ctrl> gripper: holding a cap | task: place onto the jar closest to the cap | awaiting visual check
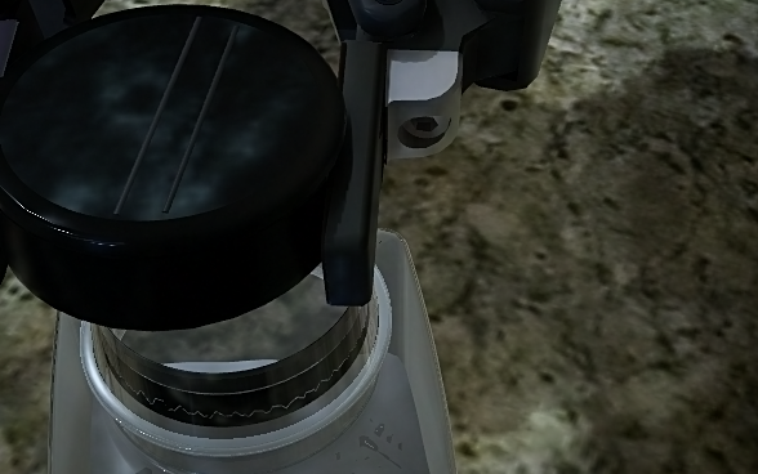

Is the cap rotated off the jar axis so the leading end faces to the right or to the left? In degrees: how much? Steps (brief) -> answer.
Leading end at (177, 200)
10 mm back along its center line: (169, 155)
If it were straight, that would be at (169, 156)
The difference has a component of 1.0 px to the right
At about 6.65 px/mm, that's 1.0 / 6.65 = 0.2 mm
Its top leans asin(0.2 / 10) = 1° that way, so its leading end points to the left
Answer: left, 1°
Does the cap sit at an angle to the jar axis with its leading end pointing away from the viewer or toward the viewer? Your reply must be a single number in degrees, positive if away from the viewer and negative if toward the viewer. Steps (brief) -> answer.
If it were straight, the cap would be seen about 44° from end-on
It's seen about 46° from end-on
Its top leans 46 - 44 = 2° away from the viewer, so its leading end points toward the viewer
Answer: -2
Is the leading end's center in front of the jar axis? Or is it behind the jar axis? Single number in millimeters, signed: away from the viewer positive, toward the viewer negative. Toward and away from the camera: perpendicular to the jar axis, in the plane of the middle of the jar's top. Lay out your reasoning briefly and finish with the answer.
Leading end at (177, 200), jar at (229, 263)
Gap along the axis ≈ 20.0 mm
Pushed straight on, it lands at (192, 280)
Its miss has a component of 9.6 px toward the viewer
Scale that way ≈ 4.43 px/mm
Offset = 9.6 / 4.43 = 2.2 mm
Answer: -2.2
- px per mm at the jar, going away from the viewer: 4.4
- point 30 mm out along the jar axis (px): (210, 140)
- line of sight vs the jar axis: 41°
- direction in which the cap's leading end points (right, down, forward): [-0.05, 0.72, 0.69]
